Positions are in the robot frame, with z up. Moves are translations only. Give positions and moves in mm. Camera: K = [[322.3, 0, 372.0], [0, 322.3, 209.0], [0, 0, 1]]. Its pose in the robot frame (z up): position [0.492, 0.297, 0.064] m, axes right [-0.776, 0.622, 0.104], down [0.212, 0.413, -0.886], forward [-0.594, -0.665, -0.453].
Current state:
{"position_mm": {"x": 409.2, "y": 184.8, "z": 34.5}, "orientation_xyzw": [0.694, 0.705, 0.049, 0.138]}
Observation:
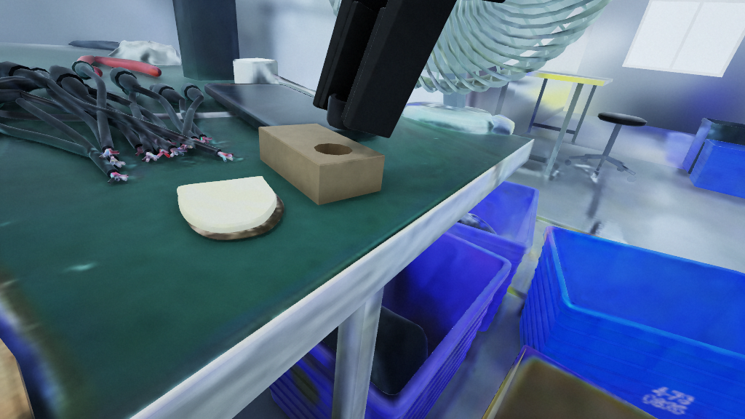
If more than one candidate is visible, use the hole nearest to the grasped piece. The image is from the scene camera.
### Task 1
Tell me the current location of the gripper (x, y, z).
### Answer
{"x": 409.2, "y": 184.8, "z": 34.5}
